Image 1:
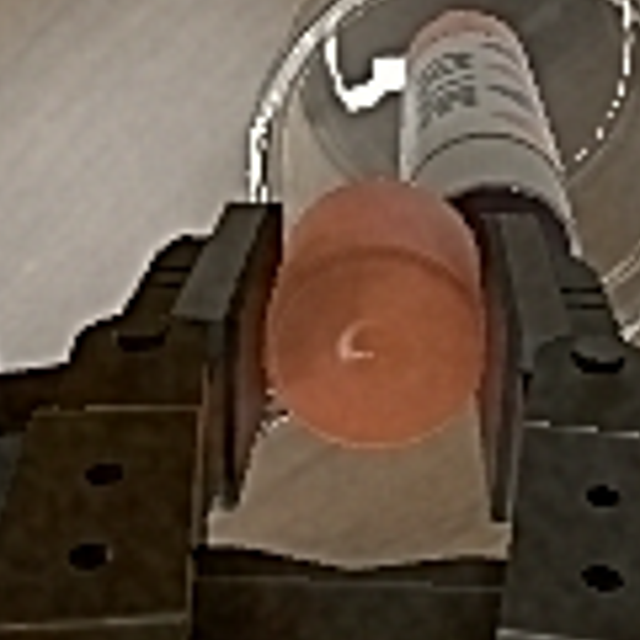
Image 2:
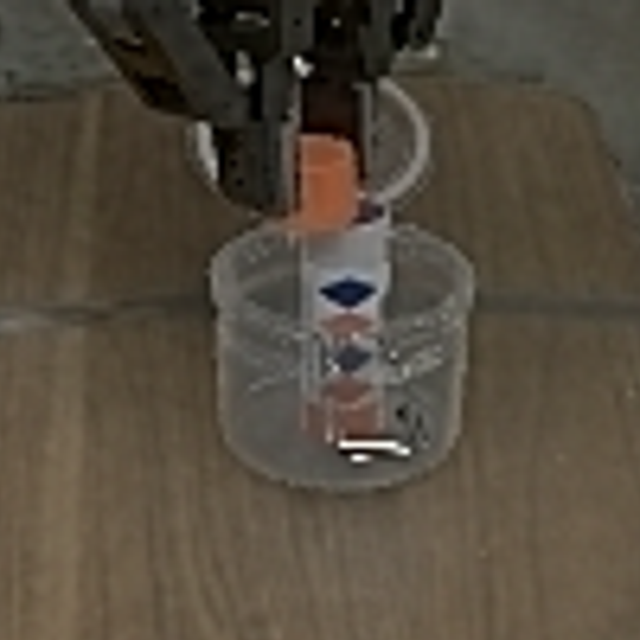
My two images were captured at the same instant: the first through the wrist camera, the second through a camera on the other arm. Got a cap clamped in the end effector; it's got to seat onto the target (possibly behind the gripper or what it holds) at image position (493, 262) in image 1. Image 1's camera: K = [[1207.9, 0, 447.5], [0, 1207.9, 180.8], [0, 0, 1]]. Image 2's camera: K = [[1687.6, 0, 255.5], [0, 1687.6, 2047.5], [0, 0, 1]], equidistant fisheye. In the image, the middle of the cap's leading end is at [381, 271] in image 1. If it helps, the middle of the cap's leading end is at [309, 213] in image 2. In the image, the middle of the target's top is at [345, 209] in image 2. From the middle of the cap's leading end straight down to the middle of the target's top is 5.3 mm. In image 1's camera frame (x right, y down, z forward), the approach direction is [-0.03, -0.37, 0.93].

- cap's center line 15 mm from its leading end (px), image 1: [377, 318]
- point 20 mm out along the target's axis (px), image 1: [503, 330]
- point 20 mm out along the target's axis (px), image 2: [346, 160]
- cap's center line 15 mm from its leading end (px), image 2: [307, 175]
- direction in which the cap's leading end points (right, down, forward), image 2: [0.07, -0.02, 1.00]
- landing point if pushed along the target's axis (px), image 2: [309, 226]
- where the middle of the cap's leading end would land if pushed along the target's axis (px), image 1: [382, 255]

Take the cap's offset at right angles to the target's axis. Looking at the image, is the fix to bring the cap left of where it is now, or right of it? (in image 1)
The fix is to bring it right.

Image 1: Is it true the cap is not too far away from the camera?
Yes

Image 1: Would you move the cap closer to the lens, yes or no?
No

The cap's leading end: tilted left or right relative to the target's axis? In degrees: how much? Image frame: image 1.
0.3 deg right
